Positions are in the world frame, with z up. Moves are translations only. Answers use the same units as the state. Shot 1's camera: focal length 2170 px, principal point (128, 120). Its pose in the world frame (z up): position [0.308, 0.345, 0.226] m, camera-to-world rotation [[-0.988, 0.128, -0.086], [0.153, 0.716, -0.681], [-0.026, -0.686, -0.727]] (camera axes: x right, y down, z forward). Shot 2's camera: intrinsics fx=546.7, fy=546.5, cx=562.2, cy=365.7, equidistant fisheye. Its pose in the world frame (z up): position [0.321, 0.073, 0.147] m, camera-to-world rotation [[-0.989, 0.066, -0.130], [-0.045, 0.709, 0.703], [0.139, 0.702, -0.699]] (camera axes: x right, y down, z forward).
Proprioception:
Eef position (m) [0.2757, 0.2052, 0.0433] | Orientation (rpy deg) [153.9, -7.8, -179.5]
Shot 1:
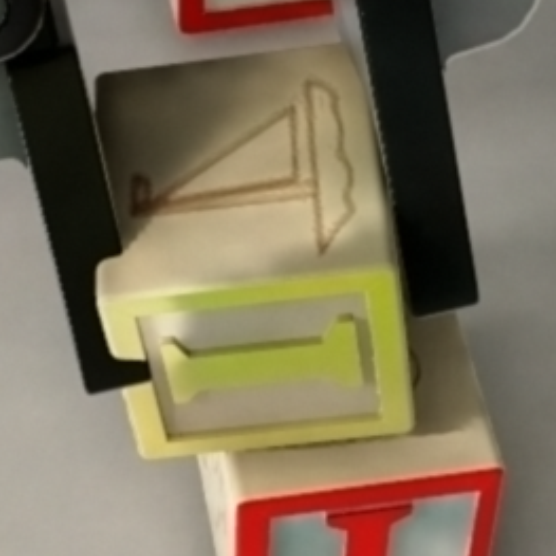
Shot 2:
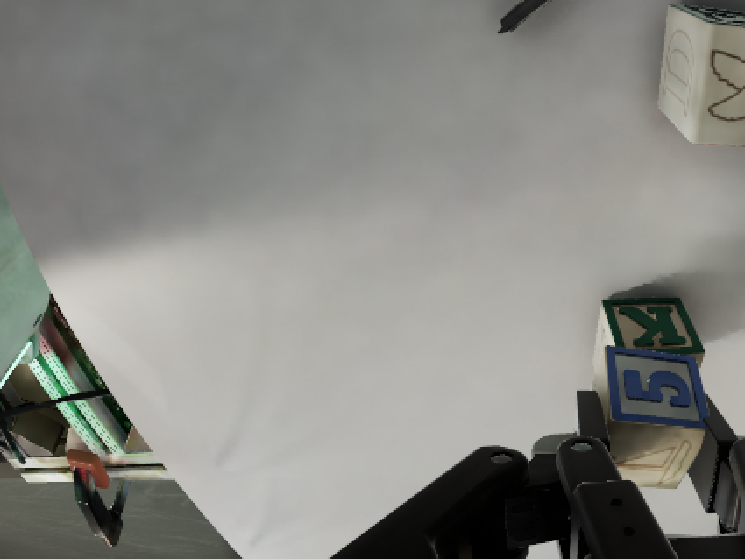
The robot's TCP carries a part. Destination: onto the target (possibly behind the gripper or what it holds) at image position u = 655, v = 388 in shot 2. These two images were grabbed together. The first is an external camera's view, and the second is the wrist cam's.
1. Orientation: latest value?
[153.9, -7.8, -179.5]

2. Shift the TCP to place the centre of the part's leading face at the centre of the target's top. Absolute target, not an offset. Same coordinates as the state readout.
[0.2682, 0.2103, 0.0410]
